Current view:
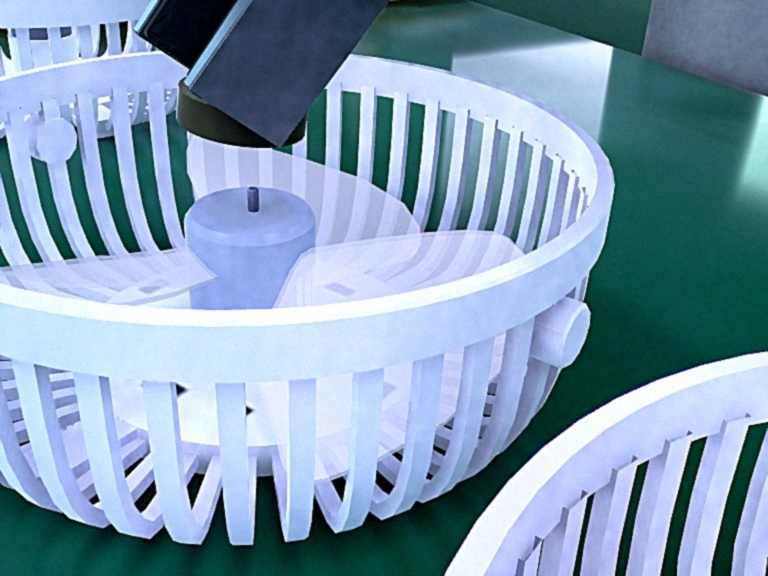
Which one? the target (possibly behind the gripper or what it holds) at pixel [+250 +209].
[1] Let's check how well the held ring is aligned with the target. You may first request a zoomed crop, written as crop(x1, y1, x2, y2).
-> crop(120, 80, 400, 360)
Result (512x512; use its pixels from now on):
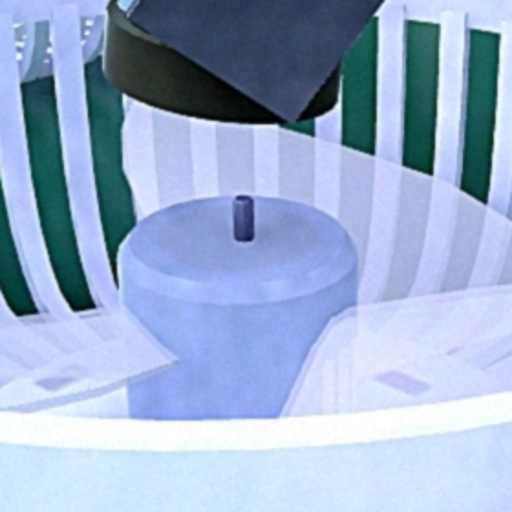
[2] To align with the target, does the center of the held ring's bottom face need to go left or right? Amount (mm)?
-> 1 mm right
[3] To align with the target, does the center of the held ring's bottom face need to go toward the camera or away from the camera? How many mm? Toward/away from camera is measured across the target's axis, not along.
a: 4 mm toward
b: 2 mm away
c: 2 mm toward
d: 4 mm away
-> c
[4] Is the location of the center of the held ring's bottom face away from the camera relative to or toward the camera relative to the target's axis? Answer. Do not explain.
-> away
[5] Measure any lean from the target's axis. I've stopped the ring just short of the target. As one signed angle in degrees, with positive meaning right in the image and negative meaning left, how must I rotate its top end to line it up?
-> -7°
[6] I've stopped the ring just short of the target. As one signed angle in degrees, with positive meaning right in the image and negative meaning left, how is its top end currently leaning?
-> 7°
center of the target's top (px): [237, 237]
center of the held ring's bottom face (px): [222, 81]
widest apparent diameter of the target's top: 229 px
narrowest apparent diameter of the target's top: 93 px
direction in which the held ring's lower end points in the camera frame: [-0.17, 0.87, 0.47]
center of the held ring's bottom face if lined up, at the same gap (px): [232, 86]
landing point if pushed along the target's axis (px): [227, 231]
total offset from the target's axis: 2 mm
